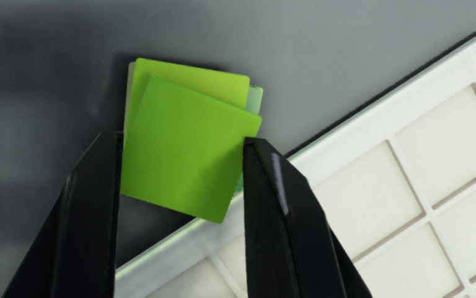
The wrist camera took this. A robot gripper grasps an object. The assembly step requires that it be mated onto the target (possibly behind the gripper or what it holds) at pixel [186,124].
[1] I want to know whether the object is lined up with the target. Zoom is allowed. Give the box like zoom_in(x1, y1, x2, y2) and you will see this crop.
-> zoom_in(90, 8, 380, 298)
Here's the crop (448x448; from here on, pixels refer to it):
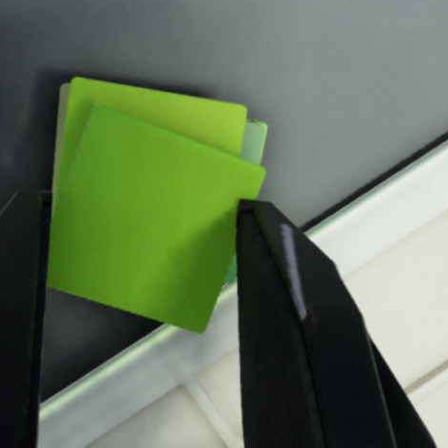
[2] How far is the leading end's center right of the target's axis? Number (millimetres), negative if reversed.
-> 0
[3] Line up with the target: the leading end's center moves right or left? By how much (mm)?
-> 0 mm
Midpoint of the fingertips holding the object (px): [149, 210]
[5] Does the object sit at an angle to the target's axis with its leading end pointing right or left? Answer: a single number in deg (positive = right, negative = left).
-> -2
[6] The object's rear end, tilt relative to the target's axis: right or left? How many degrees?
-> Right, 2°
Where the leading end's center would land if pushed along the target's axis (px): [147, 214]
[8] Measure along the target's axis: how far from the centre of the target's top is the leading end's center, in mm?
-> Can't tell exactly from nearly end-on: probably 0 to 12 mm. A look from the side would settle it.
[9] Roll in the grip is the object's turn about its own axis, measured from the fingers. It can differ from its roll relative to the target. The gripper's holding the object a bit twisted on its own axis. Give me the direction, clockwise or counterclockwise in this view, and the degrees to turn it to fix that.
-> Counterclockwise, 15°
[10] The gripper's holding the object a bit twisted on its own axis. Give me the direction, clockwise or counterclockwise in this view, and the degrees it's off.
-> Clockwise, 15°
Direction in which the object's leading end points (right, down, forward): [-0.22, -0.16, 0.96]
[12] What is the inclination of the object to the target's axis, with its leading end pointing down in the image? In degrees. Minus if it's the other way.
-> 3
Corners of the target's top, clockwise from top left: [70, 75], [249, 105], [220, 274], [47, 254]
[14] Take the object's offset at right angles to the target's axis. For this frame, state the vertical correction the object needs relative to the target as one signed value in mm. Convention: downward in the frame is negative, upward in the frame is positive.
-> +5 mm
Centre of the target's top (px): [148, 179]
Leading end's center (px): [149, 220]
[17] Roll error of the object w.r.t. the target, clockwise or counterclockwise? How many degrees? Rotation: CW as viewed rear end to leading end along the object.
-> Clockwise, 12°
